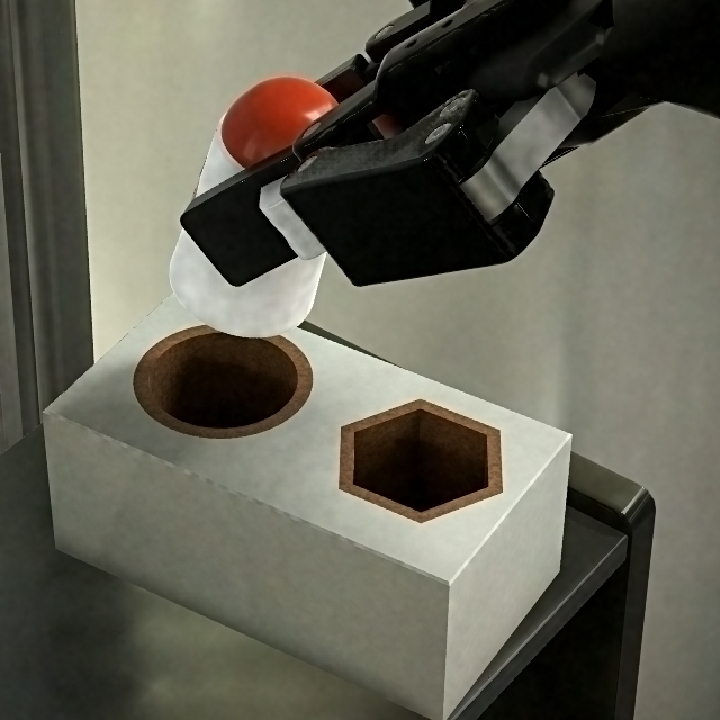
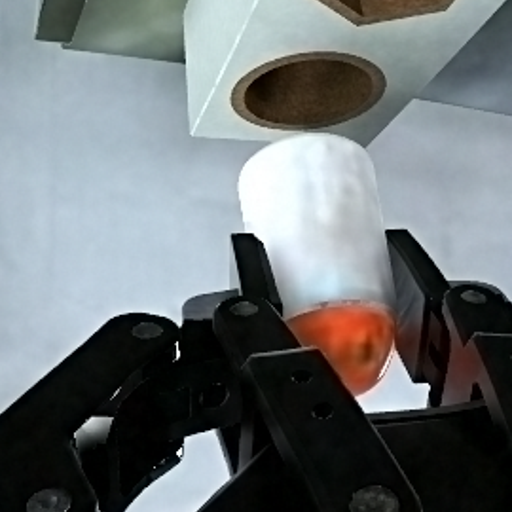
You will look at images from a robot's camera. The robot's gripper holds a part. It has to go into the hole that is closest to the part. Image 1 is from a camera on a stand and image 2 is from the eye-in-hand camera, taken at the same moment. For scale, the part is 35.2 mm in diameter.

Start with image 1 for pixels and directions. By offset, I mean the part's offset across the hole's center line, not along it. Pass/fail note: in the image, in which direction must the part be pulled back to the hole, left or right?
Left
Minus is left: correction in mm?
-4.6 mm
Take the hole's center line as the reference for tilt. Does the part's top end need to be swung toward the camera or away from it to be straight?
The top end needs to be swung away from the camera.
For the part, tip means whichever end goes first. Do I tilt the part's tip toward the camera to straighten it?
Yes.
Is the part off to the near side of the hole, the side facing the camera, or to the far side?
far
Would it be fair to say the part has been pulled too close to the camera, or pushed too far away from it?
pushed
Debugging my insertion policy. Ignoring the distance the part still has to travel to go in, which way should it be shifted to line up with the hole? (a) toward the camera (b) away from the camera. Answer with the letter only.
a
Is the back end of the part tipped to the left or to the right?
right
